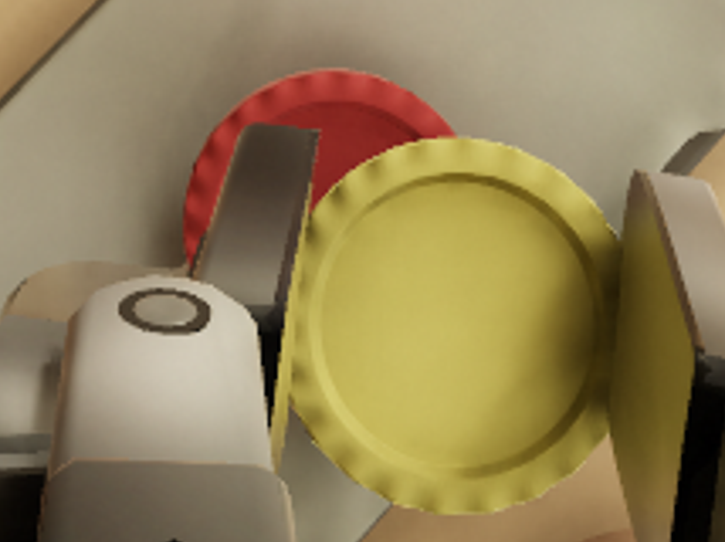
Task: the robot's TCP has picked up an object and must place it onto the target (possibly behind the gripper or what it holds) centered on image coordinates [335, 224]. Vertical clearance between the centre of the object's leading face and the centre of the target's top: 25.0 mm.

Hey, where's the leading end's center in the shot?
(453, 316)
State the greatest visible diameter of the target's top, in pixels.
308 px
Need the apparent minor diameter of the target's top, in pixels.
297 px
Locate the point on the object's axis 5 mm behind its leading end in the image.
(457, 322)
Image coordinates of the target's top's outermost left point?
(181, 226)
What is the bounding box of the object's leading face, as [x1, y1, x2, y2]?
[278, 137, 629, 501]
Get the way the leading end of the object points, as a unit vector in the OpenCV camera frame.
[-0.01, 0.17, 0.99]
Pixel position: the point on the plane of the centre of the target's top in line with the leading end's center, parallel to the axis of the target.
(418, 265)
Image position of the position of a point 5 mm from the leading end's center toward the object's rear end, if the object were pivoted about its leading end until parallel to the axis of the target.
(462, 328)
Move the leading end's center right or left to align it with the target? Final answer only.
Left
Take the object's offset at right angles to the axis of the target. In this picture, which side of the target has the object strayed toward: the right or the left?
It has strayed toward the right.
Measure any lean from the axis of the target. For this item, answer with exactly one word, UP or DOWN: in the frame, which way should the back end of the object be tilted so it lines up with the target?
DOWN
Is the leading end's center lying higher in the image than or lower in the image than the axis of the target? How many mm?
Lower, 4.5 mm
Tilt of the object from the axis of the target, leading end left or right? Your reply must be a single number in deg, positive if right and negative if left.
5
